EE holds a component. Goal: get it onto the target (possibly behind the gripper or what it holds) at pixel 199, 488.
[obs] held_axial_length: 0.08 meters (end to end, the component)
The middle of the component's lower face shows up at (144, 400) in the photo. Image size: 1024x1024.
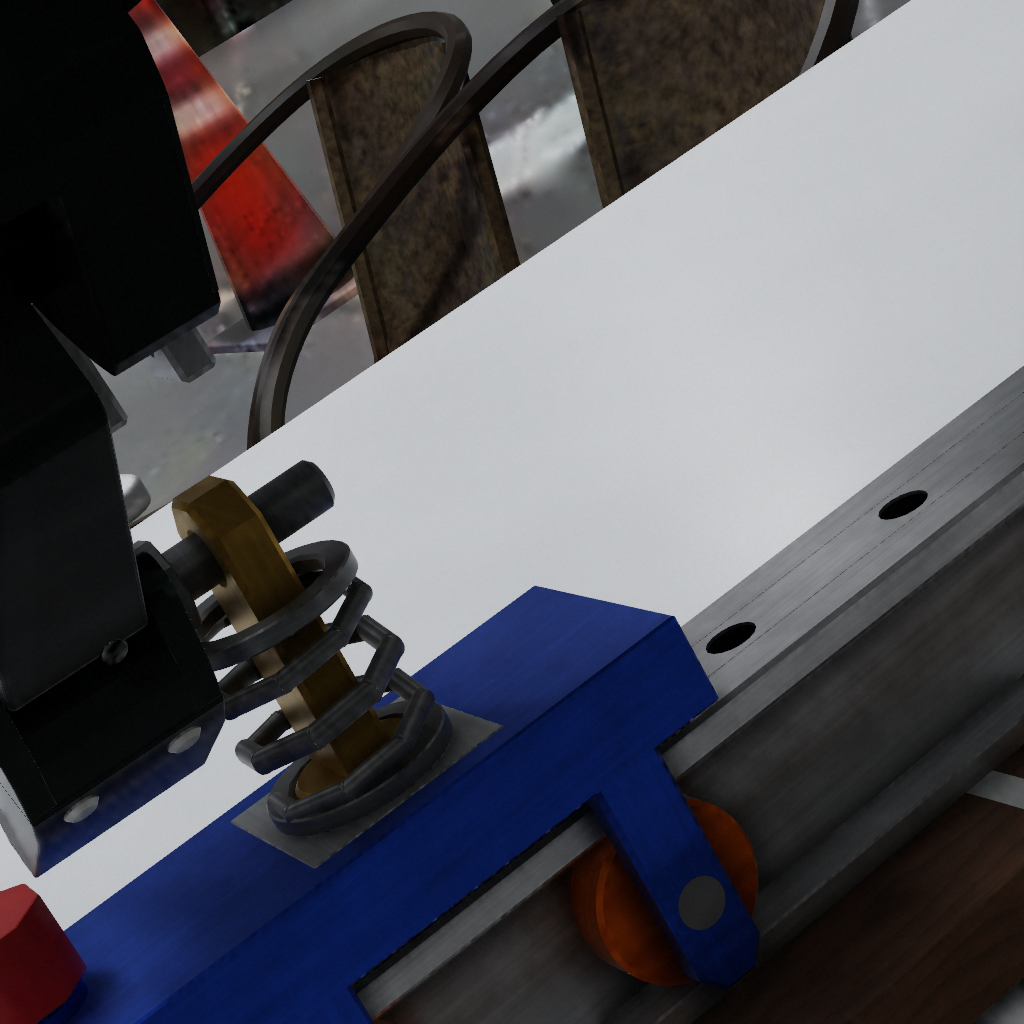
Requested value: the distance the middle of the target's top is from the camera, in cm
33.8 cm
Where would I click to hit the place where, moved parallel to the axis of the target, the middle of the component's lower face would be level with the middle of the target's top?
(198, 490)
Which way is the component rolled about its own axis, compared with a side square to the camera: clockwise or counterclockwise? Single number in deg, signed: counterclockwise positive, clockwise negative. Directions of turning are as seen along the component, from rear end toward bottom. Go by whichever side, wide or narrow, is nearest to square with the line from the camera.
+5.7
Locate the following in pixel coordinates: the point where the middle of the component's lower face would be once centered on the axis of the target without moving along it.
(145, 399)
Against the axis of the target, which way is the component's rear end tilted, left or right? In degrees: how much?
2.1° left
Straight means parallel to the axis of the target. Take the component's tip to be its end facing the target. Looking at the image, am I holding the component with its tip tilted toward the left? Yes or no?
No
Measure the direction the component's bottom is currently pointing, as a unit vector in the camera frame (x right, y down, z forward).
[0.51, 0.83, 0.23]
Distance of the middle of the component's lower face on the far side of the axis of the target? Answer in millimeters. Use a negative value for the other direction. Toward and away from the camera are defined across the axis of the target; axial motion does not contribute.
0
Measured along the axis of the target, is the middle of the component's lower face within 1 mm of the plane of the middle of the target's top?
no
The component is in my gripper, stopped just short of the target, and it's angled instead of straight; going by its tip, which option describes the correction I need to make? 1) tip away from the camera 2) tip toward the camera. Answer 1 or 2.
1
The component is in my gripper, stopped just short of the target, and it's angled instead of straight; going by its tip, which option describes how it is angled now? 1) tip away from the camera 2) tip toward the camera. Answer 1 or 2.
2
